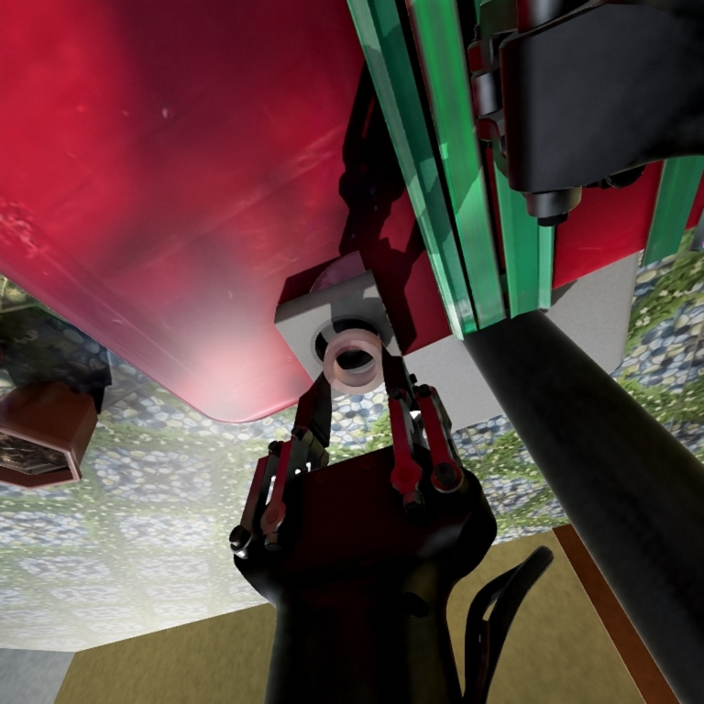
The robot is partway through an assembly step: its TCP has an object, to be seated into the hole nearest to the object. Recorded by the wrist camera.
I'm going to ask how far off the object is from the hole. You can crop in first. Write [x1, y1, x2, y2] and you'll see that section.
[310, 270, 450, 410]
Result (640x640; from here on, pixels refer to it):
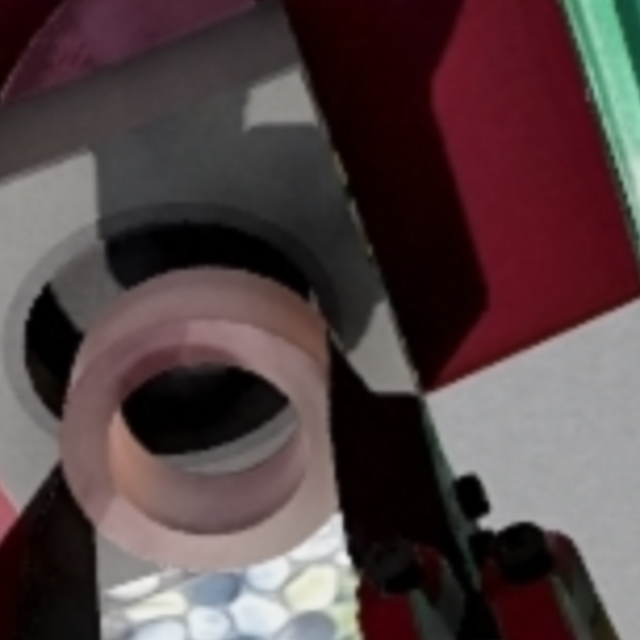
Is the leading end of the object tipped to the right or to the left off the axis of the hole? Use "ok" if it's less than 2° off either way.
right
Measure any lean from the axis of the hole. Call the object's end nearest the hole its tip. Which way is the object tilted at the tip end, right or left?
Right
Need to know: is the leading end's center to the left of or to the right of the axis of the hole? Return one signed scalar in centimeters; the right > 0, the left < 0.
0.44
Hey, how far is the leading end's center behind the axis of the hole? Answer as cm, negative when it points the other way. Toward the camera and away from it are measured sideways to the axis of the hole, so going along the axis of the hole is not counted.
0.47
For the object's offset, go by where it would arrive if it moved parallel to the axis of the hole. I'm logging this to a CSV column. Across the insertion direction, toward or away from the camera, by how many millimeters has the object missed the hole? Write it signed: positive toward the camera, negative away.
-4.7
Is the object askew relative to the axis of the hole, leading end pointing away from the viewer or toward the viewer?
away
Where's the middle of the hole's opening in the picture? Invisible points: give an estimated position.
(173, 346)
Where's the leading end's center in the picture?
(210, 394)
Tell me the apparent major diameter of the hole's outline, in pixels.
298 px
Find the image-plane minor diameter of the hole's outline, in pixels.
232 px
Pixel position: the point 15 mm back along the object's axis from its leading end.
(208, 446)
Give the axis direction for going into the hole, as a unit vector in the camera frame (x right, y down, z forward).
[-0.10, -0.64, 0.76]
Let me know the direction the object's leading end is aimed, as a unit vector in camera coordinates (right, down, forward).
[0.03, -0.48, 0.88]
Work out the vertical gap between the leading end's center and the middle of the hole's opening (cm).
0.68 cm
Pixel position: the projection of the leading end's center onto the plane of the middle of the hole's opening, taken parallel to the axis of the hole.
(205, 364)
